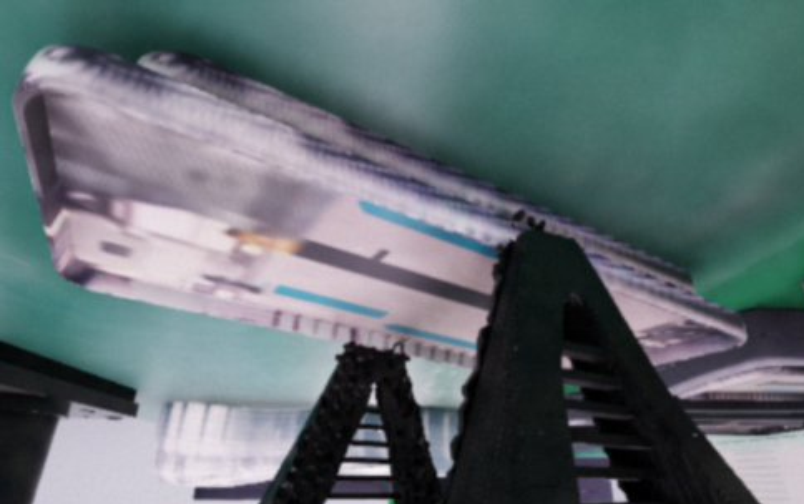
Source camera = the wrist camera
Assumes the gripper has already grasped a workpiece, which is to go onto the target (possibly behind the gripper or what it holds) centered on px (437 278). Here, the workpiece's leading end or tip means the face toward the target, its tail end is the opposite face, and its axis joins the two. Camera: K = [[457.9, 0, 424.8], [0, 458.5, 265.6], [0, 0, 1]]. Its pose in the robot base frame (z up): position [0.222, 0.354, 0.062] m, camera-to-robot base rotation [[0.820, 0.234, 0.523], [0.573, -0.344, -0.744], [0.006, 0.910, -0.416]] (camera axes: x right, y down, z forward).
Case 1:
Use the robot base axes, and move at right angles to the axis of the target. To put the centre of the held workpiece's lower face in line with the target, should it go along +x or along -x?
+x
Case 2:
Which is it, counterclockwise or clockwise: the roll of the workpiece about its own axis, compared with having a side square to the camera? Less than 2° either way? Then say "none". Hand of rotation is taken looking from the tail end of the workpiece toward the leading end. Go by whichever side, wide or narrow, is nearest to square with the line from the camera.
Clockwise
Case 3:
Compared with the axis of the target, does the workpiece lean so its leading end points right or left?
Right
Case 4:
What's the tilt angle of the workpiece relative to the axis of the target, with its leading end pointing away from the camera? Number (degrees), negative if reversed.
2
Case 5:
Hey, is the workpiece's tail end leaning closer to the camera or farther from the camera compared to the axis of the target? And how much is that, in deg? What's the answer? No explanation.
Closer, 2°
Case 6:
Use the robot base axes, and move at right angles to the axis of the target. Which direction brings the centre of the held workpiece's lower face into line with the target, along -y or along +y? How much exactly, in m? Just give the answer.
-y, 0.0101 m
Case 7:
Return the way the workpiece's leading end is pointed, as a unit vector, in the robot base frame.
[0.06, -0.01, -1.00]
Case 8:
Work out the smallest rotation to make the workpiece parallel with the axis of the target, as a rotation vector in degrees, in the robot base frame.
[0, 3, 0]
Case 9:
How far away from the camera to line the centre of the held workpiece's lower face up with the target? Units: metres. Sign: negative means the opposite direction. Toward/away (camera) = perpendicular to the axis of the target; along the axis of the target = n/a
0.0130
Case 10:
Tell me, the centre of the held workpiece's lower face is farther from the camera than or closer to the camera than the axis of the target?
Closer
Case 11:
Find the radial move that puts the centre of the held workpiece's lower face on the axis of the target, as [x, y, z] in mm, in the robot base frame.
[8.3, -10.1, 0.0]
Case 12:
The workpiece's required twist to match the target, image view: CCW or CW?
CW
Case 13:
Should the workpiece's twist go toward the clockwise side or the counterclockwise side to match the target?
clockwise
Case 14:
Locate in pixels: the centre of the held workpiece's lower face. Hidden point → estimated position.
[435, 287]
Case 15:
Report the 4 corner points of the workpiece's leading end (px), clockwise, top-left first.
[25, 10], [753, 315], [554, 367], [69, 254]
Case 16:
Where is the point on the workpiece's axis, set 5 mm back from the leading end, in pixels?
[435, 304]
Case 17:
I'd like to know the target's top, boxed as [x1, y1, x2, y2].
[99, 60, 708, 345]
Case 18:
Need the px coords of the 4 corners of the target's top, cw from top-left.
[123, 60], [708, 296], [535, 345], [99, 255]
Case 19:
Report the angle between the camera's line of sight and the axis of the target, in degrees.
67°
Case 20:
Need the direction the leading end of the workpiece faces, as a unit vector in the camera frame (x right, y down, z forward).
[0.04, -0.89, 0.45]
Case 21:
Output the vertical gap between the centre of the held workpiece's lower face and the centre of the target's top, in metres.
0.0082 m
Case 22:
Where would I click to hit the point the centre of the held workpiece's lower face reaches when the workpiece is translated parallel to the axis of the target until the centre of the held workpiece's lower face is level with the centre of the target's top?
[435, 259]
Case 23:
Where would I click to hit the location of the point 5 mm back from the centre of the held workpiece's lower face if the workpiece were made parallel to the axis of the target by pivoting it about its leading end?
[436, 305]
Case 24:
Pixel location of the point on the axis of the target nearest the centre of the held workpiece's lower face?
[438, 304]
